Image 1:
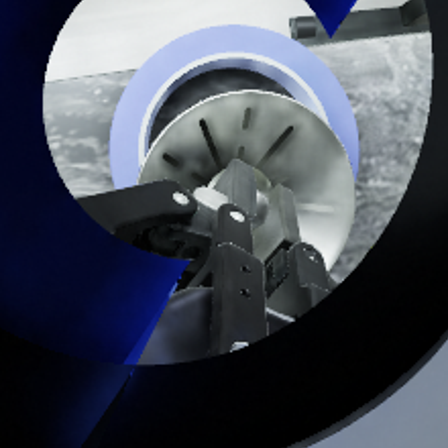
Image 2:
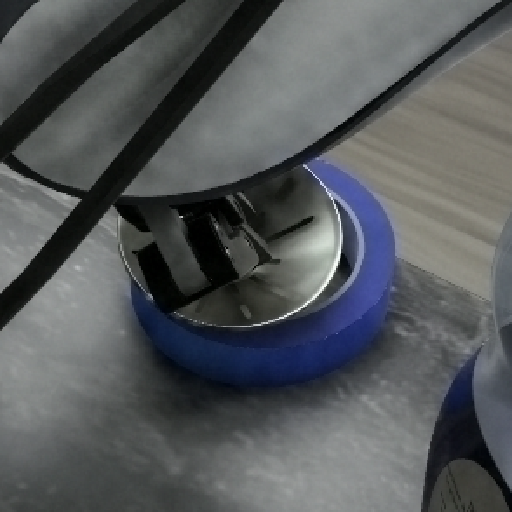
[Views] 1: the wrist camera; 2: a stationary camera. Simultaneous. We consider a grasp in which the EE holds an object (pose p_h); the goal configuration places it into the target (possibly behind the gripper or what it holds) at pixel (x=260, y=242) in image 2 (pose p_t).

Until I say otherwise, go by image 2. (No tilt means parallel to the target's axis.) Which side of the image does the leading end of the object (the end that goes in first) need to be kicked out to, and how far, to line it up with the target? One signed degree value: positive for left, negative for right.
-4°
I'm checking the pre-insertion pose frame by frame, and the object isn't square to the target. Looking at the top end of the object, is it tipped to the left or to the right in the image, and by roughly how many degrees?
To the right, about 4°
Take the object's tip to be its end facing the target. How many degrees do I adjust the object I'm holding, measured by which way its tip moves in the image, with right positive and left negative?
4°
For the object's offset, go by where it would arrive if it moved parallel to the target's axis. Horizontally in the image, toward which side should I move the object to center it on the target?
The right.
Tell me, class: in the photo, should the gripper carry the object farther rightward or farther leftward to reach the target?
It should carry it farther rightward.
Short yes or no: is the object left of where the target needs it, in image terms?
Yes
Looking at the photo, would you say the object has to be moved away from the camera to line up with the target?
Yes
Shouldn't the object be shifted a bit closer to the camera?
No
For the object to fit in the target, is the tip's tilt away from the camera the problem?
Yes
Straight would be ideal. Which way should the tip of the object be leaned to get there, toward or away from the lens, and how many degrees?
Toward the lens, 9°
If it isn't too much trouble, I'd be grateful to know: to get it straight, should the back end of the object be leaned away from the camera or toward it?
Away
